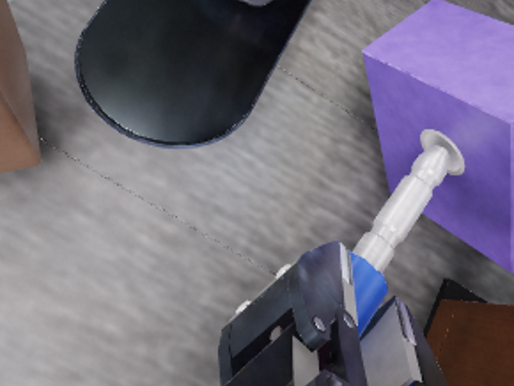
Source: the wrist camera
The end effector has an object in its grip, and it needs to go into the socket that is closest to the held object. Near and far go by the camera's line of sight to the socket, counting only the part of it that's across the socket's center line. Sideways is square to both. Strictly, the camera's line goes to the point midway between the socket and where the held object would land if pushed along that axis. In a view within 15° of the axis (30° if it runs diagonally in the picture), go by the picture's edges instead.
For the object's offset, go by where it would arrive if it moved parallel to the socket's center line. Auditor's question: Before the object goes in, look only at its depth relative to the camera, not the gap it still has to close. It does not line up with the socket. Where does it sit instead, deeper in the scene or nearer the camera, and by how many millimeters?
Nearer the camera, 4.2 mm

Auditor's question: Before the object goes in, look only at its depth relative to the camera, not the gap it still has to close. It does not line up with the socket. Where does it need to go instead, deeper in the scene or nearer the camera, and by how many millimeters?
Deeper in the scene, 4.2 mm

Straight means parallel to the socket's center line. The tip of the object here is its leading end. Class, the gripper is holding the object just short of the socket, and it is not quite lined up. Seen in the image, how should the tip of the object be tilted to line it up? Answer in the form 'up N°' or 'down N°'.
down 11°

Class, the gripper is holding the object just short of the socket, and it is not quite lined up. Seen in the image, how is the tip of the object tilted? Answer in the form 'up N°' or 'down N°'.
up 11°
